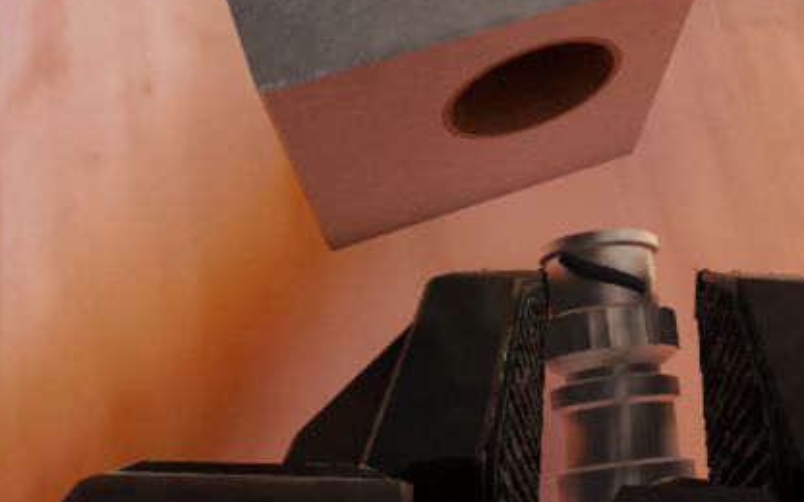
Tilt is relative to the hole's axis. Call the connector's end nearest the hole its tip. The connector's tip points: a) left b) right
b
